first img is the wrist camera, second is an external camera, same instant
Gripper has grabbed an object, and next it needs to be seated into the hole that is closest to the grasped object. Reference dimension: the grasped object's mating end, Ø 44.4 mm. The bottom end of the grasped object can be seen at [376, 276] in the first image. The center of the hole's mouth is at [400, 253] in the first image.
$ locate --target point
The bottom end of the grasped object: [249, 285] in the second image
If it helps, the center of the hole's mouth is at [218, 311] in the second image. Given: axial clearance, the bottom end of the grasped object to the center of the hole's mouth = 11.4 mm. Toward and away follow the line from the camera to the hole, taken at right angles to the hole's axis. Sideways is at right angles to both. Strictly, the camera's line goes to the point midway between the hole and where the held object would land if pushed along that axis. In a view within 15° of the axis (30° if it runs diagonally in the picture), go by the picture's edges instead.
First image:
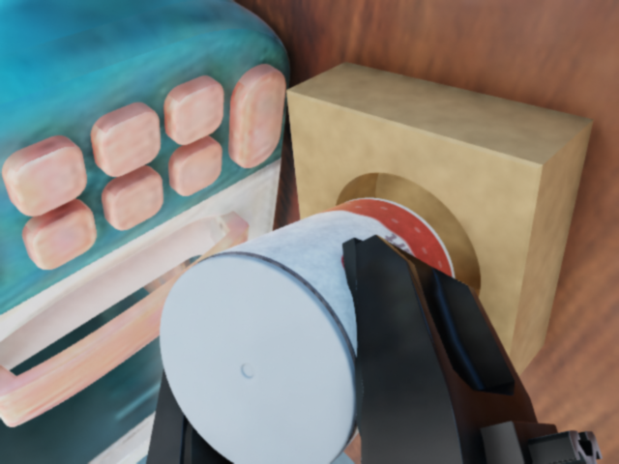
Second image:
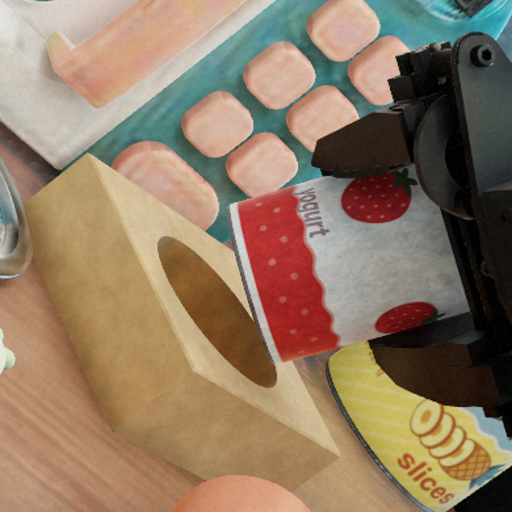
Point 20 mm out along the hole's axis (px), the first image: [356, 290]
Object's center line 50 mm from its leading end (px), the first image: [276, 350]
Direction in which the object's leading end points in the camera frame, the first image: [0.50, -0.23, 0.83]
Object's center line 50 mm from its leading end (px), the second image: [433, 233]
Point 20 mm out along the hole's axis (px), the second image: [276, 267]
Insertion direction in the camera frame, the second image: [-0.76, 0.59, 0.28]
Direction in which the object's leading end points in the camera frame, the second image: [-0.95, 0.27, 0.12]
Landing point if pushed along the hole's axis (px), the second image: [216, 310]
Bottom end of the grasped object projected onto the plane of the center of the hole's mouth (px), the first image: [401, 256]
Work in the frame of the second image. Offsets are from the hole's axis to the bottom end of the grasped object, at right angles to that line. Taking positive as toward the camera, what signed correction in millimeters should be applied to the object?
-1 mm
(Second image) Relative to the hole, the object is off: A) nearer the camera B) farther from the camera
A
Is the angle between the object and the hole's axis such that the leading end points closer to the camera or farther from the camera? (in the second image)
Closer
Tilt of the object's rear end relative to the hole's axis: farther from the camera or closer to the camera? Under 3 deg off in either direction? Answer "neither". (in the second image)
Farther
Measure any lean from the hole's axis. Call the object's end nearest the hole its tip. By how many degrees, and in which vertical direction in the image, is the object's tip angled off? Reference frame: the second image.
21.2° up
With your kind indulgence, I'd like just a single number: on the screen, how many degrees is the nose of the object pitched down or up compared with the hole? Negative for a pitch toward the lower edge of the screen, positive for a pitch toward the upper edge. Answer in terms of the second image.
+21.2°
